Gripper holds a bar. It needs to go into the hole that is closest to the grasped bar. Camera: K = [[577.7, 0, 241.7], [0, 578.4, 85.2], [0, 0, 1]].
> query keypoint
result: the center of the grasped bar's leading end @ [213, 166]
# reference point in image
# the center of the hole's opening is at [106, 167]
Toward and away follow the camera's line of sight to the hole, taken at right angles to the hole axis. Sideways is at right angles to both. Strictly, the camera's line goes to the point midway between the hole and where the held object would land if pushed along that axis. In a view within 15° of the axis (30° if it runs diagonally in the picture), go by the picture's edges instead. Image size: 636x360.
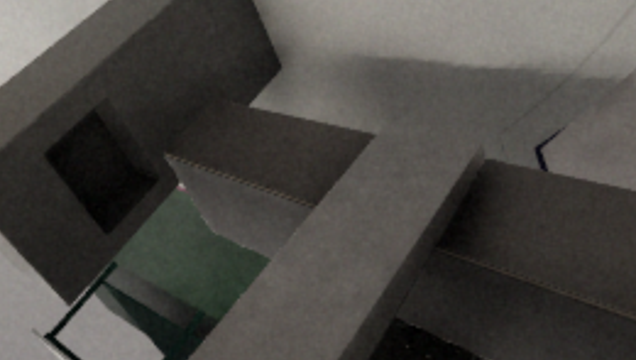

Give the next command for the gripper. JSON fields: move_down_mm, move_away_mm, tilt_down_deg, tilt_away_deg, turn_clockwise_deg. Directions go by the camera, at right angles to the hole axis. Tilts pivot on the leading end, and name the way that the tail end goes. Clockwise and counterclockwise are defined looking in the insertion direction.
{"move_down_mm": 10.9, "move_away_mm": -21.7, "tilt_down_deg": -1, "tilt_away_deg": 1, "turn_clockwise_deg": -1}

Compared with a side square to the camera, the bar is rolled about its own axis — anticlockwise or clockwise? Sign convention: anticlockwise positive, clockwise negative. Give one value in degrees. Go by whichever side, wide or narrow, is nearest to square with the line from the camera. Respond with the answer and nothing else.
-32
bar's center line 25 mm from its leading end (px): [271, 185]
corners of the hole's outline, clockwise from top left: [42, 154], [106, 96], [160, 178], [107, 236]
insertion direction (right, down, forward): [-0.72, -0.11, 0.68]
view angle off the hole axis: 36°
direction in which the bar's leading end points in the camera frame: [-0.70, -0.13, 0.71]
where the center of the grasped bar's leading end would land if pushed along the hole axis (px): [168, 152]
